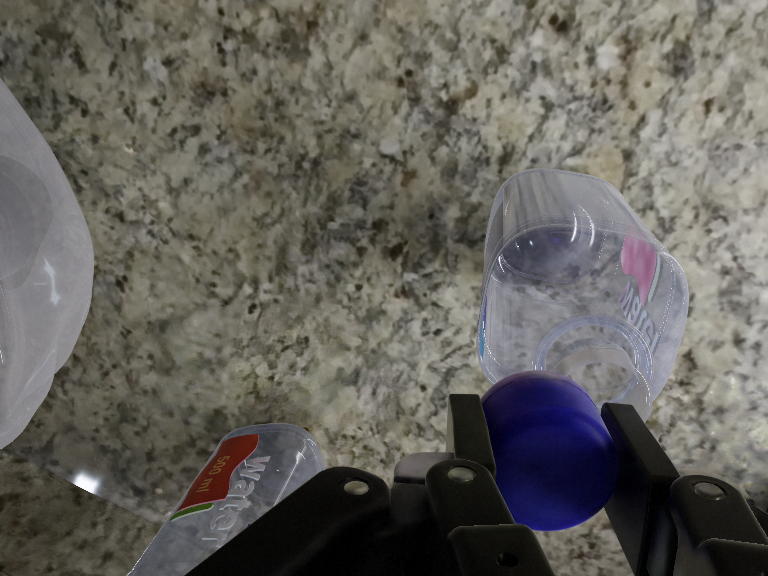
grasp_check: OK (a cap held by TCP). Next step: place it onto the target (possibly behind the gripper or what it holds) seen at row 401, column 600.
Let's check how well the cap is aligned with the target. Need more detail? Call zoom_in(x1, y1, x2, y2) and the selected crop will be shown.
zoom_in(300, 126, 750, 576)
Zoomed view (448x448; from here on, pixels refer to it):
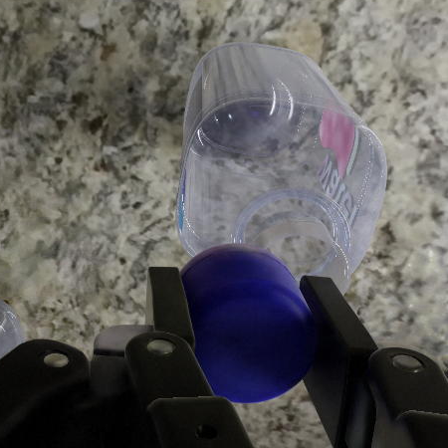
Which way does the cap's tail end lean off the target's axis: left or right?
Right
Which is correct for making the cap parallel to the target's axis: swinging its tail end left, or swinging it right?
Left
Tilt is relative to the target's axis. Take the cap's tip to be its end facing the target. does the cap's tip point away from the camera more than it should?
yes
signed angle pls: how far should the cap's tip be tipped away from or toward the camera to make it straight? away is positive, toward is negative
-2.4°
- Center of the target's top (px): (299, 274)
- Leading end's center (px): (233, 301)
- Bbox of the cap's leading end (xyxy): [169, 242, 298, 358]
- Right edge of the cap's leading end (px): (297, 289)
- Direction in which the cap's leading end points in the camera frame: [0.06, -0.26, 0.96]
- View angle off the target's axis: 29.1°
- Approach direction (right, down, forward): [0.15, -0.32, 0.93]
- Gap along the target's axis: 12.3 mm
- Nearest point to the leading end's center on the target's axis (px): (306, 299)
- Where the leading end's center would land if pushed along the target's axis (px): (231, 277)
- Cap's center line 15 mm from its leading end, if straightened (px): (237, 336)
